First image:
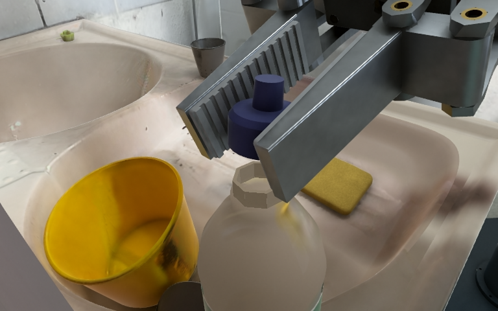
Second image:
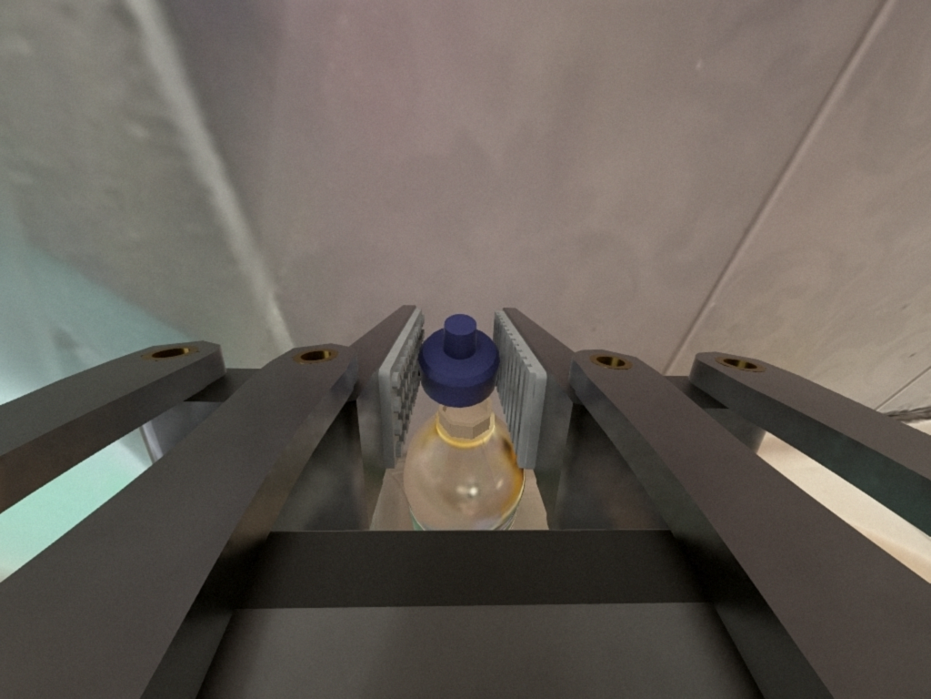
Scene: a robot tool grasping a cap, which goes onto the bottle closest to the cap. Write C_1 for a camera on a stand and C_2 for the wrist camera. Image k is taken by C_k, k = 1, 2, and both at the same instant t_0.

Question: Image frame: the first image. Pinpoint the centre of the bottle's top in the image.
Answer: (259, 176)
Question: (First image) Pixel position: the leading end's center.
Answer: (265, 143)
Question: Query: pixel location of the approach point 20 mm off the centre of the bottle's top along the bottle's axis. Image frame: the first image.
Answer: (258, 127)
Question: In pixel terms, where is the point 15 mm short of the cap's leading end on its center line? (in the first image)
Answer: (268, 100)
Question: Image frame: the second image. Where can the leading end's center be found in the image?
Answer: (458, 375)
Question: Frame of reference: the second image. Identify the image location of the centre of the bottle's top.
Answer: (465, 404)
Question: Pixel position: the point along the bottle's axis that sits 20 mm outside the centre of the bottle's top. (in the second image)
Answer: (466, 362)
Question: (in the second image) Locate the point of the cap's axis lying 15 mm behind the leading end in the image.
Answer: (459, 342)
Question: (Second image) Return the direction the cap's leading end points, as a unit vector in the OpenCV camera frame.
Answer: [-0.04, 0.70, 0.71]
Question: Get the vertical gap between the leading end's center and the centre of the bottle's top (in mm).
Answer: 14.9
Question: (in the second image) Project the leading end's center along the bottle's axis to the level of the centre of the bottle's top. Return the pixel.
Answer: (458, 406)
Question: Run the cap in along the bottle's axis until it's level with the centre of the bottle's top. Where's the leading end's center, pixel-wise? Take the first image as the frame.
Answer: (265, 178)
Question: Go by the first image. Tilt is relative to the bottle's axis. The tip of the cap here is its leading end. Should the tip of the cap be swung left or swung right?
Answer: It should be swung right.
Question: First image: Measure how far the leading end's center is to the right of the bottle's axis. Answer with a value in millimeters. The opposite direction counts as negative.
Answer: 2.2
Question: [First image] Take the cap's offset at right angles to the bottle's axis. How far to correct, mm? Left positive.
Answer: 2.2 mm
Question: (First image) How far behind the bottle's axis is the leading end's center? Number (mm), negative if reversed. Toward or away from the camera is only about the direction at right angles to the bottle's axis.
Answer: -1.5
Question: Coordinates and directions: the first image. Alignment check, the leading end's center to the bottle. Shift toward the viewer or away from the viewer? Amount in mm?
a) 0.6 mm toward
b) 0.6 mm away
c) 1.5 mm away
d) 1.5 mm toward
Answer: c
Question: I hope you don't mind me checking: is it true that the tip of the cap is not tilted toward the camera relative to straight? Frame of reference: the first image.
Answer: No
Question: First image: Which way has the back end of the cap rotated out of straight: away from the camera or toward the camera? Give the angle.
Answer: Away from the camera, 6°
